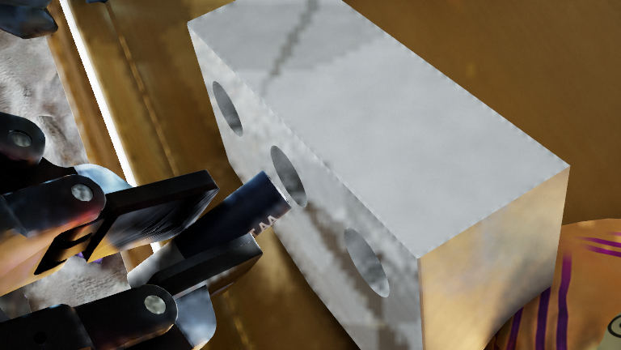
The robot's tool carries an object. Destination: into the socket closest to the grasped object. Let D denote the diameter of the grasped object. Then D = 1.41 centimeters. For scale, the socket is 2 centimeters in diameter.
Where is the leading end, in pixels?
(278, 188)
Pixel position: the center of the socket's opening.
(288, 176)
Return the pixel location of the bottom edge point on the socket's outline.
(304, 207)
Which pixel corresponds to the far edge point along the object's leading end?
(278, 187)
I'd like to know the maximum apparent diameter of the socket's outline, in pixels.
70 px
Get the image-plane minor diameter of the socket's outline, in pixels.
18 px
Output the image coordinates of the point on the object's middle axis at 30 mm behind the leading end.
(195, 252)
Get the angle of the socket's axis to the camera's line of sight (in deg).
75°
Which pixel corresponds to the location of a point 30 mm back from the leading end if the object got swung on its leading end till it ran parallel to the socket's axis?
(185, 238)
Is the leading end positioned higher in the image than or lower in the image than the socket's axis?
lower
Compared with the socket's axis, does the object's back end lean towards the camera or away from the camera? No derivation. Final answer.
away
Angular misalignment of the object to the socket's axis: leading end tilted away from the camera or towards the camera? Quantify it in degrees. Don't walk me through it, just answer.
towards, 16°
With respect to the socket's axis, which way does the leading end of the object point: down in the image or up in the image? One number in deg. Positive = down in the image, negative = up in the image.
-9
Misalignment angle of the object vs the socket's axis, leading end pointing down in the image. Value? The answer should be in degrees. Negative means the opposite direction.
-9
